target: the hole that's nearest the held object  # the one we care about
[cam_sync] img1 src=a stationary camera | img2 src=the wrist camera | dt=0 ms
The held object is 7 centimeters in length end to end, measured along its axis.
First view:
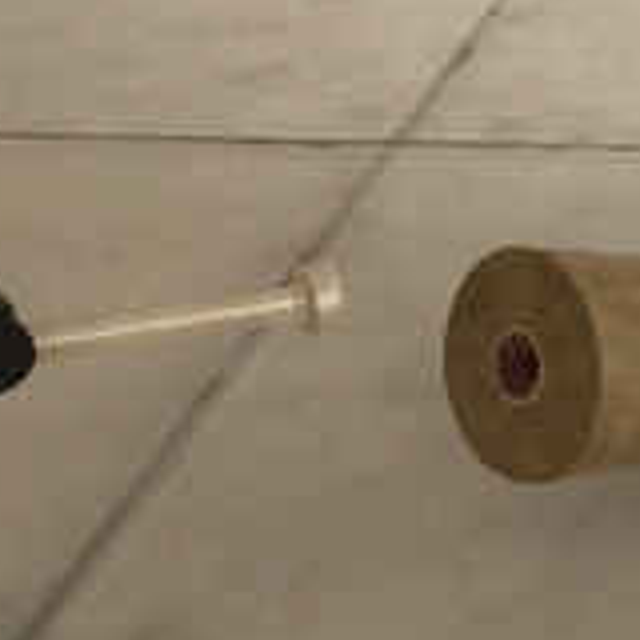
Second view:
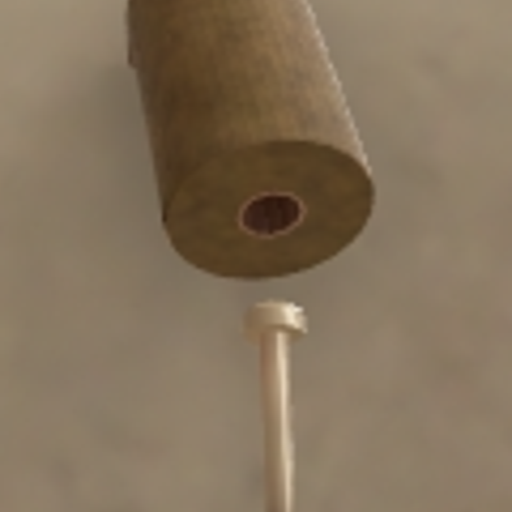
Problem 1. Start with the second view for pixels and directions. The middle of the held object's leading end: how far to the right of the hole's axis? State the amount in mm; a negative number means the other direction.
-3.0
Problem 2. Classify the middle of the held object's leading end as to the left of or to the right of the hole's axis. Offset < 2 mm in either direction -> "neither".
Left
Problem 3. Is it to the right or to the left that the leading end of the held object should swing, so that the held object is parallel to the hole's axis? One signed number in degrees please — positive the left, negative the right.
+9.9
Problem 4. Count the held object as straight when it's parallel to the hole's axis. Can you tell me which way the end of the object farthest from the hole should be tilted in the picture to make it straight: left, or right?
Right
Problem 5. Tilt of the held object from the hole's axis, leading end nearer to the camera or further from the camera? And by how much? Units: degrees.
Nearer, 12.7 degrees
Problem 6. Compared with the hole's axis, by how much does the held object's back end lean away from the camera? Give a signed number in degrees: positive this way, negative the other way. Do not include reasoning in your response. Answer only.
+12.7
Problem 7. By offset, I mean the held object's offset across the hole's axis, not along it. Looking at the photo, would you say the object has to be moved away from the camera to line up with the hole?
Yes
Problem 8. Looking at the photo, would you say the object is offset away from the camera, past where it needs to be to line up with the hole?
No
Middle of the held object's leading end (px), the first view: [338, 296]
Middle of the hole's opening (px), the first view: [517, 366]
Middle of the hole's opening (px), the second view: [271, 214]
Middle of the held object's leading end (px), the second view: [272, 310]
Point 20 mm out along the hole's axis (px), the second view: [298, 321]
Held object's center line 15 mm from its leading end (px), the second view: [276, 420]
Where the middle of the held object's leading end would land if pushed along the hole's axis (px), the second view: [241, 183]
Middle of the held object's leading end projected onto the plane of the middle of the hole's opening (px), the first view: [508, 301]
